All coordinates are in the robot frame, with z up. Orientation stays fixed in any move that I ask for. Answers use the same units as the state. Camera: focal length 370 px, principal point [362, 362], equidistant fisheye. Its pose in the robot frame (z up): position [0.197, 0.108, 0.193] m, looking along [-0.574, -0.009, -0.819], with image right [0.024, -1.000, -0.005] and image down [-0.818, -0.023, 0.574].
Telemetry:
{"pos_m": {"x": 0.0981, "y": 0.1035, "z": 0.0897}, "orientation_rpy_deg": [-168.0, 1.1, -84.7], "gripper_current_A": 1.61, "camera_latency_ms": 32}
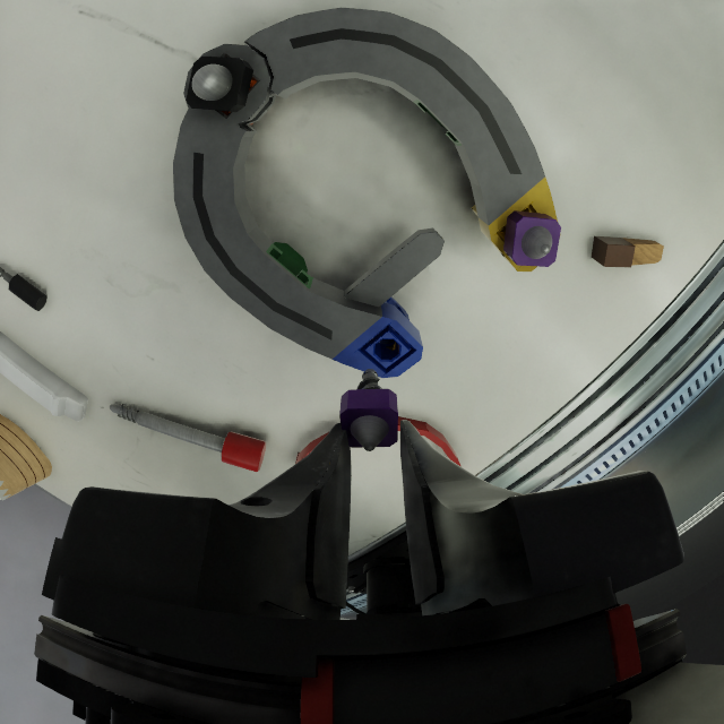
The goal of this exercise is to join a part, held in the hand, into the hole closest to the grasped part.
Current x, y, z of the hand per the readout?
{"x": 0.0981, "y": 0.1035, "z": 0.0897}

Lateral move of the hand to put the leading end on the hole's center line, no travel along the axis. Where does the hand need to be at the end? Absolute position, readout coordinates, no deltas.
{"x": 0.0984, "y": 0.0950, "z": 0.0897}
